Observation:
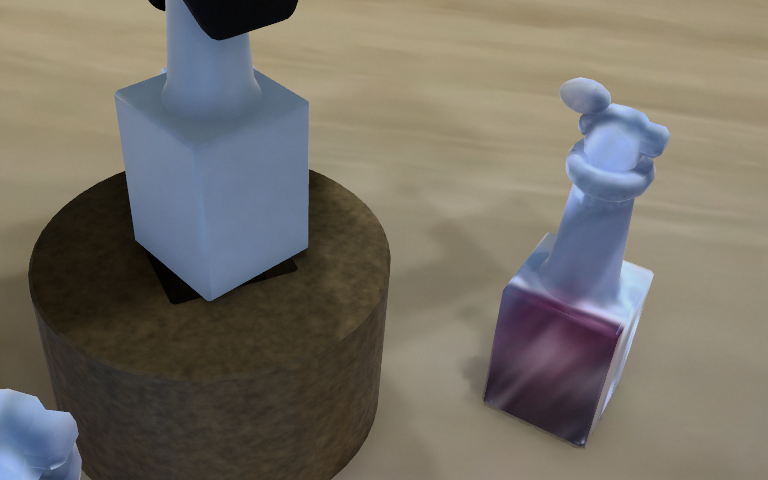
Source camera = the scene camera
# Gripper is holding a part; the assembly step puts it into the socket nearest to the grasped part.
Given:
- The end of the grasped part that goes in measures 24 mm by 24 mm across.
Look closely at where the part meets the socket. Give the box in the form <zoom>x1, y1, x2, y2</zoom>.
<zoom>0, 0, 450, 450</zoom>
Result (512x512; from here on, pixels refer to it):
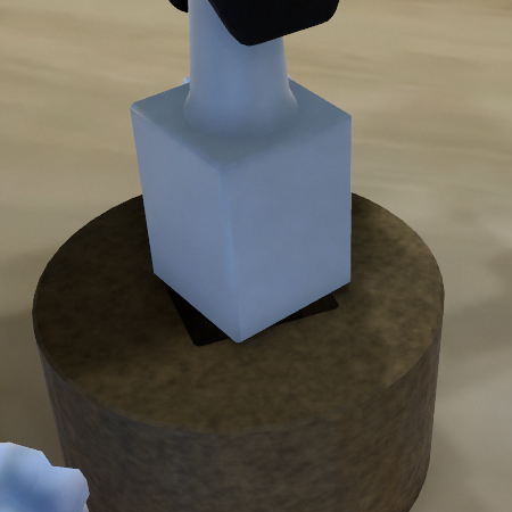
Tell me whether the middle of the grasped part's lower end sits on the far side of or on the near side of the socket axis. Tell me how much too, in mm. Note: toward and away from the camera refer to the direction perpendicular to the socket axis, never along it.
0 mm
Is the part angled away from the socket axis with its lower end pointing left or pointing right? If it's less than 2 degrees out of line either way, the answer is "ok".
ok
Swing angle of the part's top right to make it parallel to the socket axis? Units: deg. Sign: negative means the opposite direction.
1
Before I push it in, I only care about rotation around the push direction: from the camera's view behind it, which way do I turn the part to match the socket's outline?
Clockwise
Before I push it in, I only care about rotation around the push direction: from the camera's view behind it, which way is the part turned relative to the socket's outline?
Counterclockwise
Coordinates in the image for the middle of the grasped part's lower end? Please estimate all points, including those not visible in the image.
x=253, y=278
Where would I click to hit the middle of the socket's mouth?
x=244, y=282
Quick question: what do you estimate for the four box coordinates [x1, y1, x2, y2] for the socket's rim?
[151, 226, 340, 347]
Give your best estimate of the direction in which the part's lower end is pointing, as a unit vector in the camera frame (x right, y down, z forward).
[-0.06, 0.78, 0.63]
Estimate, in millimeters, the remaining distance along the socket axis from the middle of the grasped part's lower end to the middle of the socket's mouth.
0 mm
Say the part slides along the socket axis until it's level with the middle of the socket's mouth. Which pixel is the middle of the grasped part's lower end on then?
x=253, y=281
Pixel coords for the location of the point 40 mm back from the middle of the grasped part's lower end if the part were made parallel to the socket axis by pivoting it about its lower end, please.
x=241, y=64
